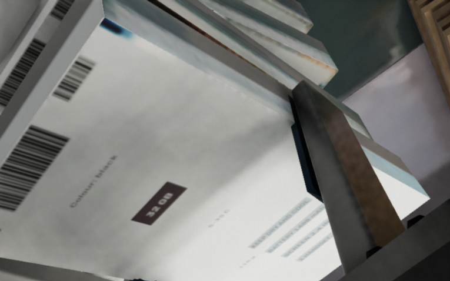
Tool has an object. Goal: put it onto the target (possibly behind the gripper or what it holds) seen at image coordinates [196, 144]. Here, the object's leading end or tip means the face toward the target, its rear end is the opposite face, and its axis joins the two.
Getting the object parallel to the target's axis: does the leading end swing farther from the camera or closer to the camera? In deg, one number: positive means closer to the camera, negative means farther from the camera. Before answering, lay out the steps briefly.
If it were straight, the object would be seen about 48° from end-on
It's seen about 50° from end-on
Its rear end leans 50 - 48 = 2° farther from the camera, so its leading end points closer to the camera
So: -2
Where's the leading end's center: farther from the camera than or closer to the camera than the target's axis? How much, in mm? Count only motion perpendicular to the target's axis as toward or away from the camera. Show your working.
Leading end at (213, 169), target at (196, 144)
Gap along the axis ≈ 20.4 mm
Pushed straight on, it lands at (205, 133)
Its miss has a component of 8.4 px closer to the camera
Scale that way ≈ 1.7 px/mm
Offset = 8.4 / 1.7 = 4.9 mm
So: 4.9 mm closer
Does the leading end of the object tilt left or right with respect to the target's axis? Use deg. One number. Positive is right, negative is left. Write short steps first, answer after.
Leading end at (213, 169)
20 mm back along its center line: (227, 209)
If it were straight, that would be at (222, 210)
The difference has a component of 4.5 px right
At about 2.8 px/mm, that's 4.5 / 2.8 = 1.6 mm
Its rear end leans asin(1.6 / 20) = 5° that way, so its leading end points left
So: -5
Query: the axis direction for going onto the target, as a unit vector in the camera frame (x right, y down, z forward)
[-0.19, -0.69, 0.70]
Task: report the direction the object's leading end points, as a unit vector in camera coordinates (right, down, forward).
[-0.27, -0.68, 0.68]
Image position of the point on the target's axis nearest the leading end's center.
(204, 179)
